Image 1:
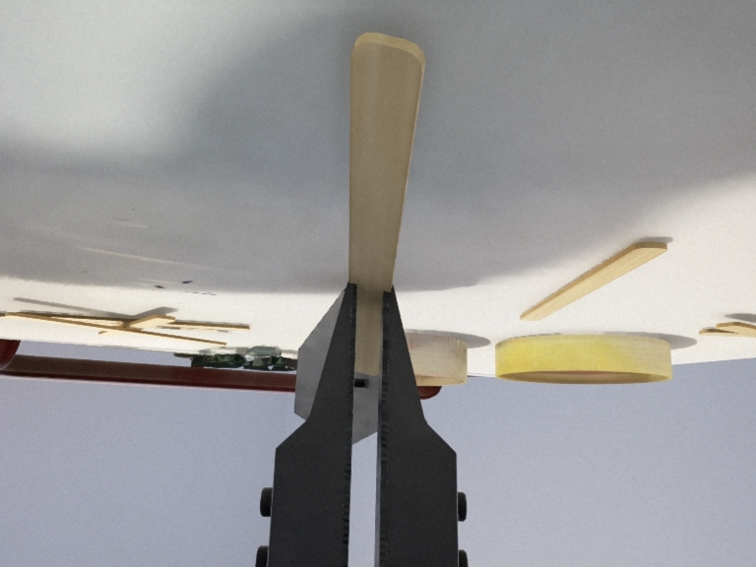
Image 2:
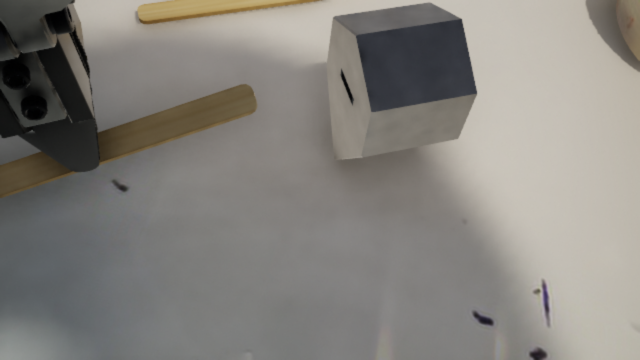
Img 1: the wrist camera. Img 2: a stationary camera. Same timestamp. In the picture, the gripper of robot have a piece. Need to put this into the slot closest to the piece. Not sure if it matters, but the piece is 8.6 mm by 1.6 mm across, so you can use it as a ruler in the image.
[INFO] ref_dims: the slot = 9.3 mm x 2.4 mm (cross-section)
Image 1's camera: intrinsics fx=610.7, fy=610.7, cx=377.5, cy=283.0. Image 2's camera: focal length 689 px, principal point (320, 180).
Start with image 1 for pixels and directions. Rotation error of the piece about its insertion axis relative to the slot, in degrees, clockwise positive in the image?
+14
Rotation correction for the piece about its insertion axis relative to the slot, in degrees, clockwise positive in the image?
-14
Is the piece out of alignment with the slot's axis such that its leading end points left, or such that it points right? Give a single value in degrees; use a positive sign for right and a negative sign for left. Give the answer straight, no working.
0
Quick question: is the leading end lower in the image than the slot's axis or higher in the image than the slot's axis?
Higher
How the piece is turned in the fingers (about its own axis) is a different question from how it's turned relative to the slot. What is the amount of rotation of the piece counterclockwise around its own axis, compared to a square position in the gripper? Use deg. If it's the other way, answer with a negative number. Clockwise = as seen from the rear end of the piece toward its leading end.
-15
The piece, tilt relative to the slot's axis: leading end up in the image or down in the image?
Down
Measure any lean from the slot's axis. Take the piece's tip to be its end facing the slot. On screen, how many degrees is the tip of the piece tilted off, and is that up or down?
14°, down
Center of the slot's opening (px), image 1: (350, 382)
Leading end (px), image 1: (363, 370)
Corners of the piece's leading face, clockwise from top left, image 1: (350, 364), (378, 371), (376, 377), (348, 369)
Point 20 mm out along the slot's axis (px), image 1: (350, 378)
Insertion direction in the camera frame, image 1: [-0.04, 0.22, 0.97]
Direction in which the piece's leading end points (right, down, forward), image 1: [-0.05, 0.46, 0.89]
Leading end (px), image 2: (255, 96)
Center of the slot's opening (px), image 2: (346, 86)
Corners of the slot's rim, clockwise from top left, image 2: (342, 71), (352, 96), (351, 102), (341, 77)
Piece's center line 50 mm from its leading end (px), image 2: (81, 154)
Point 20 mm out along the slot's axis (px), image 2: (276, 98)
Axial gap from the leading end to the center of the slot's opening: 25.1 mm
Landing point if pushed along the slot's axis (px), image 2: (342, 81)
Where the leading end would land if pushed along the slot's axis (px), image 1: (362, 377)
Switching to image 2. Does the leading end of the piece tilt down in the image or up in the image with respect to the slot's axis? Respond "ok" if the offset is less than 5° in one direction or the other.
Up
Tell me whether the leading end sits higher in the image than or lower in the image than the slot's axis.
Higher
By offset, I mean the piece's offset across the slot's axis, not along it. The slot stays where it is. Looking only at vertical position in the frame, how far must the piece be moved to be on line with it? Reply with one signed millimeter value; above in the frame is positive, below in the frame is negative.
-1.6 mm
